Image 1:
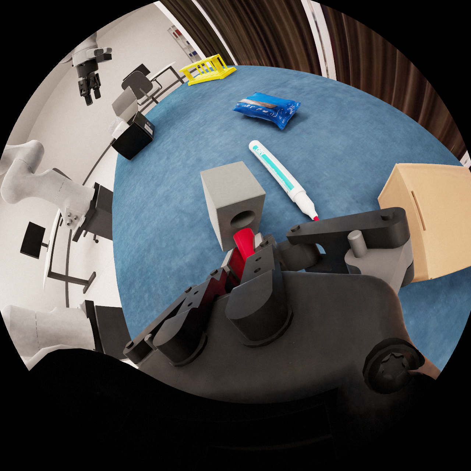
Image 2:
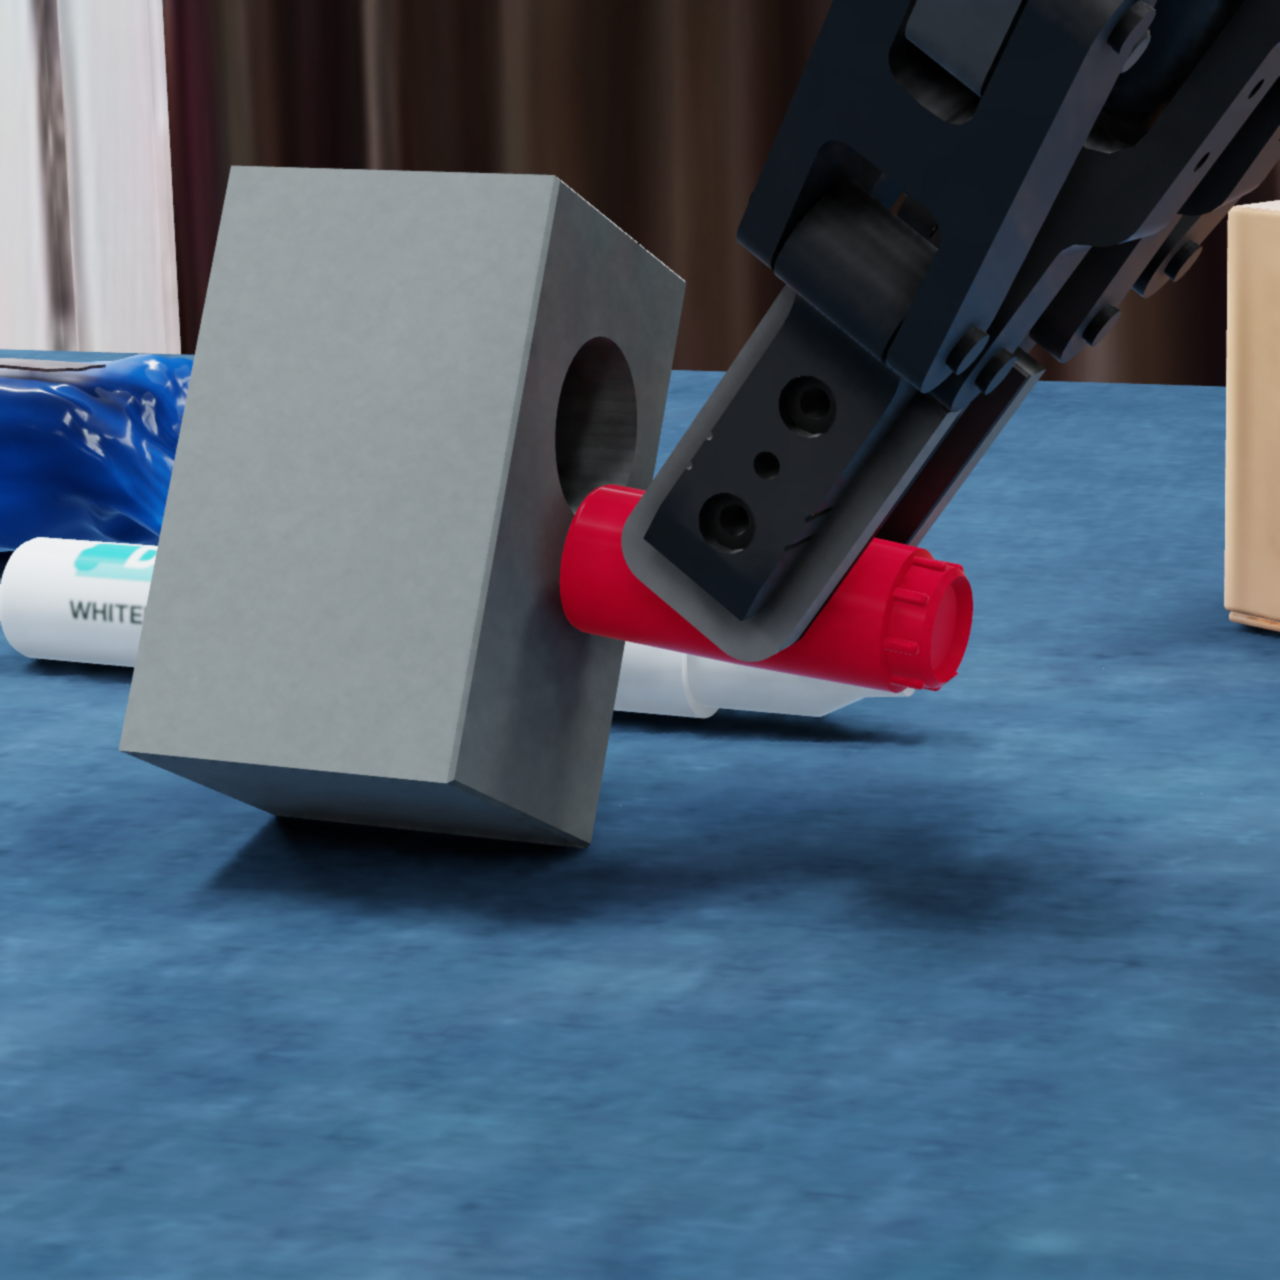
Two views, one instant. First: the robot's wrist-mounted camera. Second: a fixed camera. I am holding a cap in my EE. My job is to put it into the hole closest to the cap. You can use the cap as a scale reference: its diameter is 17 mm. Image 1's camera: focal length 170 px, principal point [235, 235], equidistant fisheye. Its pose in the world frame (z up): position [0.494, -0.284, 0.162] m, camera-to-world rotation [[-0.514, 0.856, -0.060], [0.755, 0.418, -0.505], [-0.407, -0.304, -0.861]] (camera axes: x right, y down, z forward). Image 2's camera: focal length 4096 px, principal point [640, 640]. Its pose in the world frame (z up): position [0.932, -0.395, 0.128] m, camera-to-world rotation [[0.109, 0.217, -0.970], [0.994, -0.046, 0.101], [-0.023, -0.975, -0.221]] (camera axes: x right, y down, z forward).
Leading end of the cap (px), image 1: [242, 233]
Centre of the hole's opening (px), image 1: [243, 219]
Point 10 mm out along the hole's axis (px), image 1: [248, 229]
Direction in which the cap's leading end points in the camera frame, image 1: [-0.40, -0.84, 0.36]
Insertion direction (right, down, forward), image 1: [-0.38, -0.80, 0.46]
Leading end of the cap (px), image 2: [593, 557]
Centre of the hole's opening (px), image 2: [596, 430]
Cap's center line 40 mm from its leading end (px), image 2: [920, 622]
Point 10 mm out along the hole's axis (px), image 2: [676, 435]
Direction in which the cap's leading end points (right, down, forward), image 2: [-0.89, -0.19, 0.41]
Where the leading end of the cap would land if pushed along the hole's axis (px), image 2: [569, 555]
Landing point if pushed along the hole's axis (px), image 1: [240, 230]
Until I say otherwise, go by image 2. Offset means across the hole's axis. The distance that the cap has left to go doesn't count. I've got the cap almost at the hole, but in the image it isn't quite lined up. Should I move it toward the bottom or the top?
top
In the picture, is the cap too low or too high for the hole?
It's too low in the picture.
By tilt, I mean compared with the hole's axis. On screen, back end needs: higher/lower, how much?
Higher, 6.5°
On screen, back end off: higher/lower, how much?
Lower, 6.5°
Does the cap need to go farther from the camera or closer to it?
Farther from the camera, by 5 mm.
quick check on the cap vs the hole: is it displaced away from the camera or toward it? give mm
toward the camera, 5 mm
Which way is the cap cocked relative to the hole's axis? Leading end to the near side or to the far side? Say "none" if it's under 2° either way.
none
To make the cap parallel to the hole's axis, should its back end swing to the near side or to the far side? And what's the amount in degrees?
Near side, 0.1°
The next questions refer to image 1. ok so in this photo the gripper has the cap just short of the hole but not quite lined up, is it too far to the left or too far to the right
too far to the left
